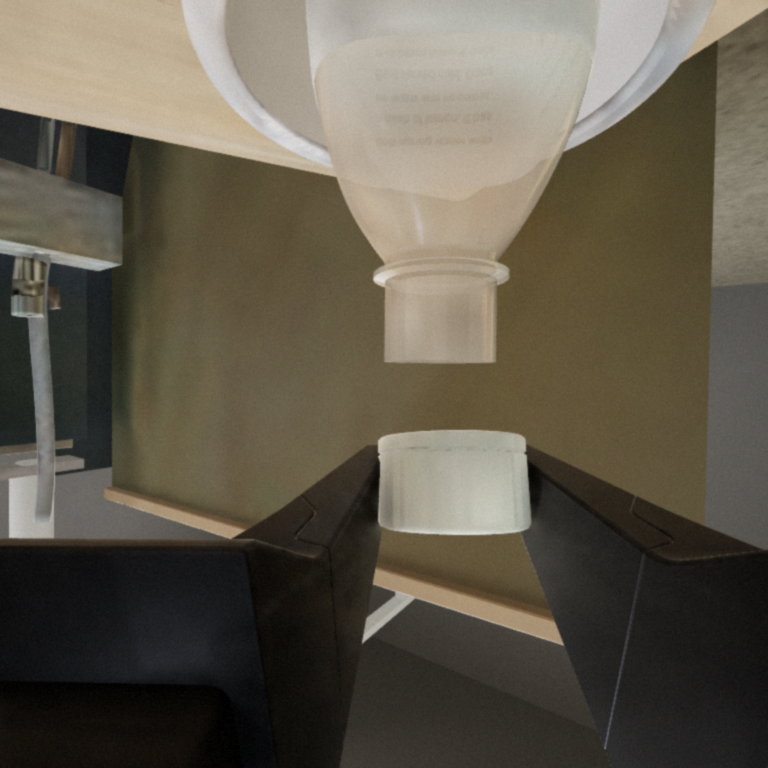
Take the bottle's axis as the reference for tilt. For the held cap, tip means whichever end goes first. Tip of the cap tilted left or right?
Left
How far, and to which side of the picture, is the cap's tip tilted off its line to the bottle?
2° to the left
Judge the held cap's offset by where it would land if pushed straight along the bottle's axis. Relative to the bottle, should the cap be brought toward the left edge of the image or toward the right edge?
It should be brought toward the left edge.
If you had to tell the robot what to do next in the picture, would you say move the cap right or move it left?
I'd say move it left.
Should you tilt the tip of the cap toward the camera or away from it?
toward
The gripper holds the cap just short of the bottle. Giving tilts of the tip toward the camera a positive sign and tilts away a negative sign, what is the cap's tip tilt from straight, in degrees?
-14°
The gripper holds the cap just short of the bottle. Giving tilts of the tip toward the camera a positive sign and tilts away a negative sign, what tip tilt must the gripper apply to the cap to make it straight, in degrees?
+14°
